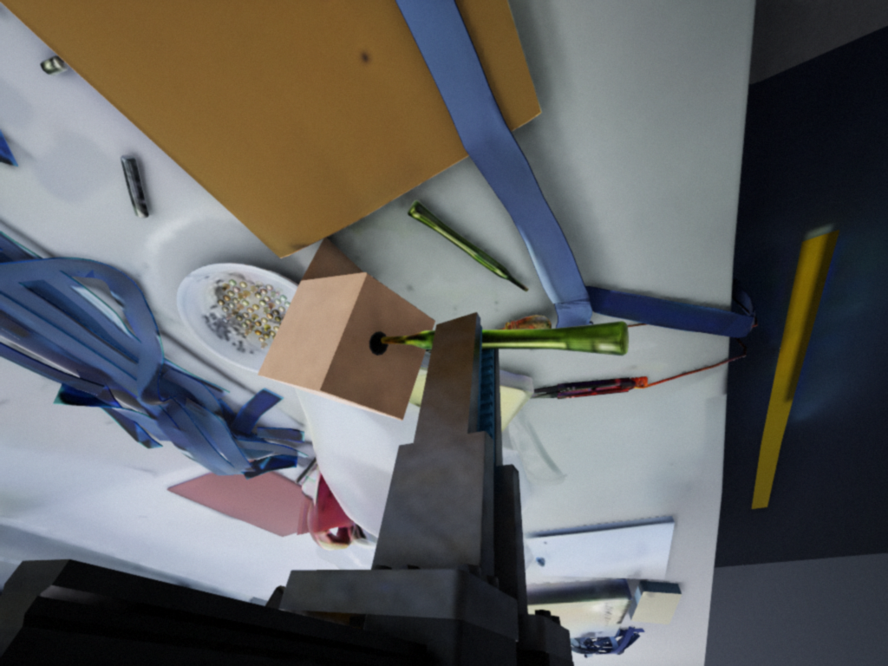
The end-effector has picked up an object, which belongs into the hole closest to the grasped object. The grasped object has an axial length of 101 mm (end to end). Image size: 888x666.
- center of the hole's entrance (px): (378, 343)
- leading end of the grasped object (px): (383, 340)
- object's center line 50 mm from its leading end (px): (477, 339)
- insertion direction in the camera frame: [-0.75, -0.03, 0.66]
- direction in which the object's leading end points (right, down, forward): [-0.81, 0.02, 0.58]
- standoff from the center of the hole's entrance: 2.7 mm
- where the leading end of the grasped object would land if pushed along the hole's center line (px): (379, 339)
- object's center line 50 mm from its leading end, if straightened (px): (469, 346)
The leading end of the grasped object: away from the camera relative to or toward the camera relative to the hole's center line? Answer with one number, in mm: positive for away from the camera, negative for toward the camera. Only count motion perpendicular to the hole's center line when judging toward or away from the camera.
0.3
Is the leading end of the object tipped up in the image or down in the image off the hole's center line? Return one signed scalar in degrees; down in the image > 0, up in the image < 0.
3
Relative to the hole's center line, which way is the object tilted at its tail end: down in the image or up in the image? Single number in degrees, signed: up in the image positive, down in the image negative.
3
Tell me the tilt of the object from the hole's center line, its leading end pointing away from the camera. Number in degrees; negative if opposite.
-6
